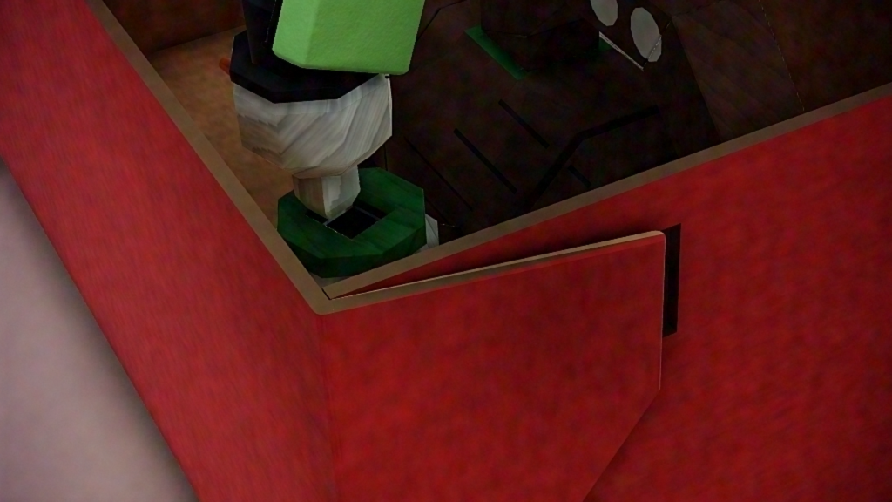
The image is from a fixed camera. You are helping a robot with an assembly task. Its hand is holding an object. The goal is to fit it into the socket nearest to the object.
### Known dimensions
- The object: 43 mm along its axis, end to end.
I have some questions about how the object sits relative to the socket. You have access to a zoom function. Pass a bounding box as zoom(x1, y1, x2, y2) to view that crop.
zoom(140, 20, 430, 310)
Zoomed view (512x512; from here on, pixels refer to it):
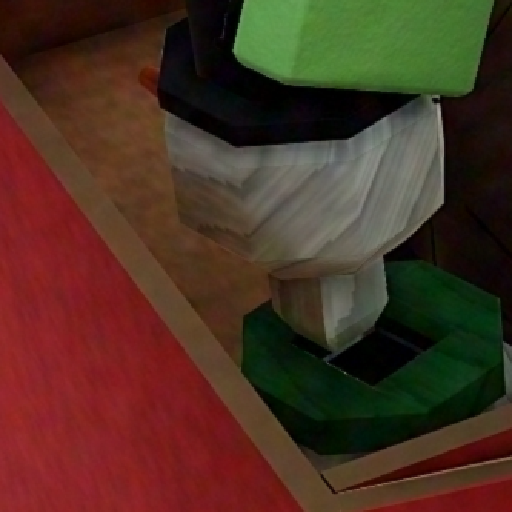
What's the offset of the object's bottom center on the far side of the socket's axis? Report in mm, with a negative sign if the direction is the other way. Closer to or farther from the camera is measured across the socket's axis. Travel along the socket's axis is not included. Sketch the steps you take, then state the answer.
Bottom at [334, 329], socket at [371, 336]
Gap along the axis ≈ 2.7 mm
Pushed straight in, it lands at [336, 351]
Its miss has a component of 11.5 px to the near side
Scale that way ≈ 6.19 px/mm
Offset = 11.5 / 6.19 = 1.9 mm
=> -1.9
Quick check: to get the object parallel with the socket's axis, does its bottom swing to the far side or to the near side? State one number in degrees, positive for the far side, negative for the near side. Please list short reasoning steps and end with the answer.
Bottom at [334, 329]
20 mm back along its center line: [309, 154]
If it were straight, that would be at [313, 153]
The difference has a component of 0.9 px to the near side
At about 5.97 px/mm, that's 0.9 / 5.97 = 0.2 mm
Its back end leans asin(0.2 / 20) = 1° that way, so its bottom points to the far side
=> -1
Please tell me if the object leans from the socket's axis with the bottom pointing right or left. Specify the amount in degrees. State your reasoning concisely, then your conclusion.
Bottom at [334, 329]
20 mm back along its center line: [309, 154]
If it were straight, that would be at [313, 153]
The difference has a component of 4.2 px left
At about 11.0 px/mm, that's 4.2 / 11.0 = 0.4 mm
Its back end leans asin(0.4 / 20) = 1° that way, so its bottom points right
=> 1° right
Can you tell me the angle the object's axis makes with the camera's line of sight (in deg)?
54
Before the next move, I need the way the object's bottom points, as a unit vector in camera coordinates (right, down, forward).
[0.07, 0.78, 0.62]
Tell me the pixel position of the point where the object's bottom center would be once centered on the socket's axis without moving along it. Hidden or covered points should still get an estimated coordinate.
[368, 314]
